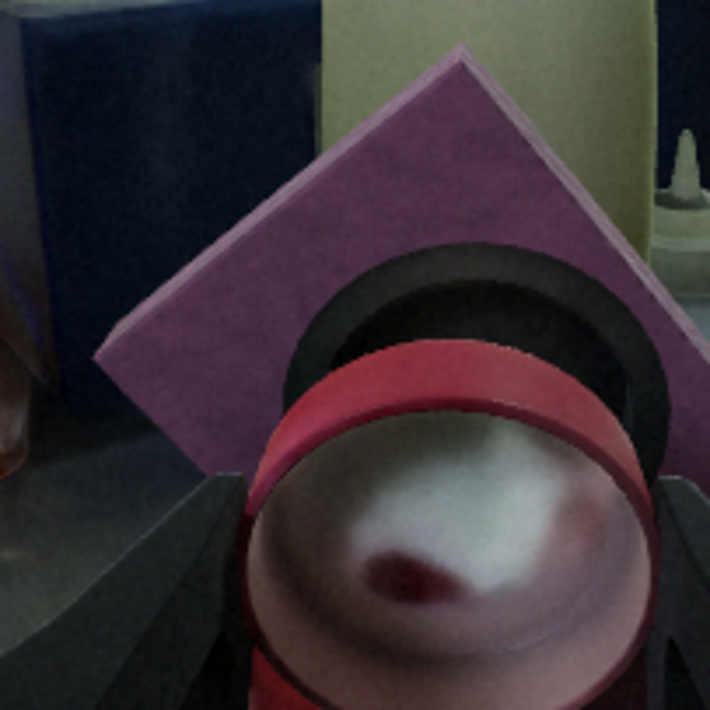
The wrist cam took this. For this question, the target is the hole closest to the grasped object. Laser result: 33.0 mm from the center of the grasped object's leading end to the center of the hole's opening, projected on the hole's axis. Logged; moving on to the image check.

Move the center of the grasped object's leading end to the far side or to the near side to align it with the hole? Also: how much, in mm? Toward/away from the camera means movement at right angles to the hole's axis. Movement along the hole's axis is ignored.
9.0 mm to the far side
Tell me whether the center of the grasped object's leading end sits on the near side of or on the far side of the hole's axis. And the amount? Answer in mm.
9.0 mm to the near side
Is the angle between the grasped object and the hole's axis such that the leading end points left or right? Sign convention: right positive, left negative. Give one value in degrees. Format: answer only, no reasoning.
-1
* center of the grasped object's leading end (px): (450,505)
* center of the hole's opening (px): (475,425)
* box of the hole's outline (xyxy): [319, 279, 632, 553]
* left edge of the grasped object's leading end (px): (262,494)
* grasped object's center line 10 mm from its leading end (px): (448,562)
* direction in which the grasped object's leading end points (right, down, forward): [0.00, -0.28, 0.96]
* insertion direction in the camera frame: [0.02, -0.29, 0.96]
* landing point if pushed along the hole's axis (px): (460,360)
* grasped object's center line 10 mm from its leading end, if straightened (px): (446,563)
